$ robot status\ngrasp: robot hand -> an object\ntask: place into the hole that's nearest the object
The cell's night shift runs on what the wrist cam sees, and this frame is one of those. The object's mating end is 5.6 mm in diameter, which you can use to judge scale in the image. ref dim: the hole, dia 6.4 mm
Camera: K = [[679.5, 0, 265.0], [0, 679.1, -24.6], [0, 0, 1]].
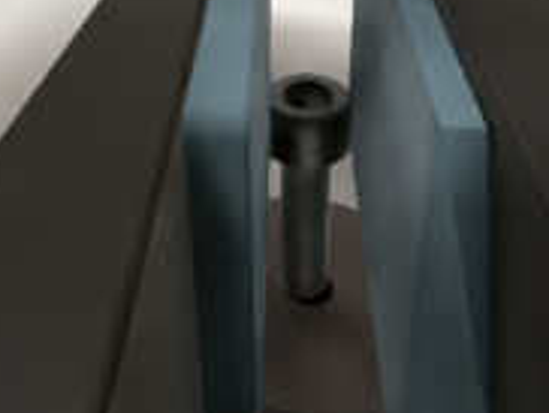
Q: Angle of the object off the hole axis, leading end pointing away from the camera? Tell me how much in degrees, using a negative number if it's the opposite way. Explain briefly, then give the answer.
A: If it were straight, the object would be seen about 47° from end-on
It's seen about 43° from end-on
Its rear end leans 47 - 43 = 4° toward the camera, so its leading end points away from the camera
Final answer: 4
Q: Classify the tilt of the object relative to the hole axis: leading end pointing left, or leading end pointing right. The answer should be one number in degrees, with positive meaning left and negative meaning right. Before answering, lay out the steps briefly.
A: Leading end at (303, 281)
20 mm back along its center line: (306, 142)
If it were straight, that would be at (321, 135)
The difference has a component of 14.1 px left
At about 9.27 px/mm, that's 14.1 / 9.27 = 1.5 mm
Its rear end leans asin(1.5 / 20) = 4° that way, so its leading end points right
Final answer: -4
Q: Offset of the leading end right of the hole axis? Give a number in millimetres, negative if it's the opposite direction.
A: -0.6
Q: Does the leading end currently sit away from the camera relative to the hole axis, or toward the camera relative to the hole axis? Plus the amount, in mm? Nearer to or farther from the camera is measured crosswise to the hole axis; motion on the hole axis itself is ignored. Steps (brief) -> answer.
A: Leading end at (303, 281), hole at (308, 285)
Gap along the axis ≈ 2.6 mm
Pushed straight in, it lands at (301, 298)
Its miss has a component of 13.7 px toward the camera
Scale that way ≈ 6.18 px/mm
Offset = 13.7 / 6.18 = 2.2 mm
Final answer: toward, 2.2 mm
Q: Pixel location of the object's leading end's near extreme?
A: (301, 300)
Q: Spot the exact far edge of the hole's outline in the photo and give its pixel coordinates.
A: (310, 267)
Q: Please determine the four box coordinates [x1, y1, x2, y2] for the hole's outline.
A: [282, 266, 333, 306]
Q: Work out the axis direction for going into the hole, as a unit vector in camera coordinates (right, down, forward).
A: [-0.08, 0.94, 0.32]
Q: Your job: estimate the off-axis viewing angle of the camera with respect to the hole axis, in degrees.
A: 47°
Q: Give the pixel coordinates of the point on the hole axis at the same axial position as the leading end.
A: (310, 268)
